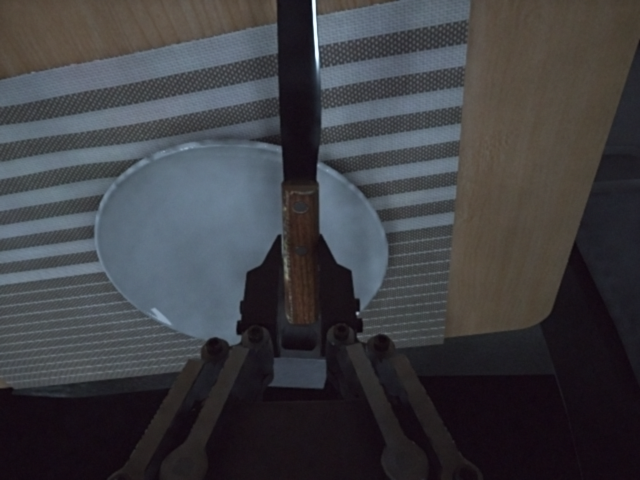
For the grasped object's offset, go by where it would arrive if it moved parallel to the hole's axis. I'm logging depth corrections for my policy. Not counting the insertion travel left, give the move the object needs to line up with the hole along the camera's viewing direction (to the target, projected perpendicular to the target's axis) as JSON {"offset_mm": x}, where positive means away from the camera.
{"offset_mm": 3}
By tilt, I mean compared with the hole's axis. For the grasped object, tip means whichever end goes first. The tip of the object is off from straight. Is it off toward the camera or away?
away
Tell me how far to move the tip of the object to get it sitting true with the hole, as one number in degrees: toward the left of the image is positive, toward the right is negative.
6°
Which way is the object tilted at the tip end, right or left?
Right
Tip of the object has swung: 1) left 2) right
2
